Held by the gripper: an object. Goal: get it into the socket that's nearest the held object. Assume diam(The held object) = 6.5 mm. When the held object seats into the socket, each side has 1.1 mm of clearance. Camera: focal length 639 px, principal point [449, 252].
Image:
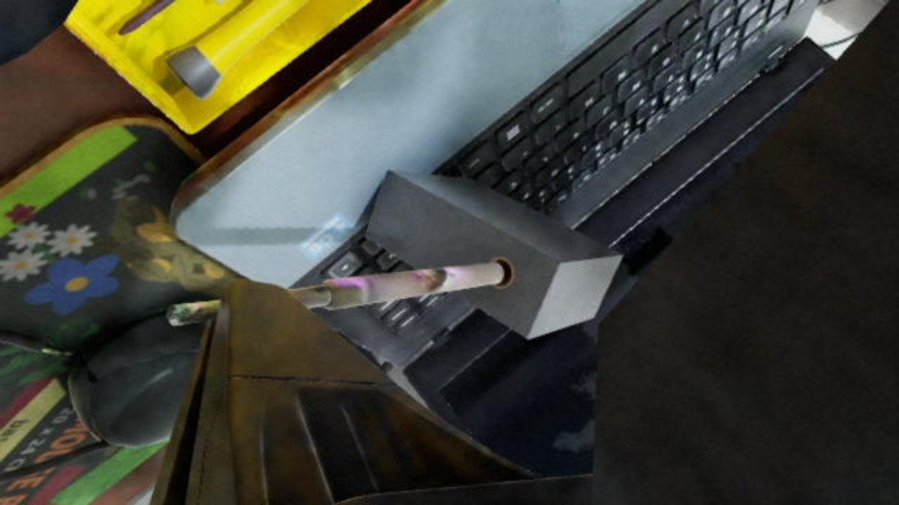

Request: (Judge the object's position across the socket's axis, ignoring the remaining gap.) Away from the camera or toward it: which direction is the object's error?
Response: Toward the camera.

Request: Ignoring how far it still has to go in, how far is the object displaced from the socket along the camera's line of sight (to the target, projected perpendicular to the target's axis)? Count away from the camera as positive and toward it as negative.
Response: -5.7 mm

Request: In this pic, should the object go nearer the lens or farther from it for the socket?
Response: Farther
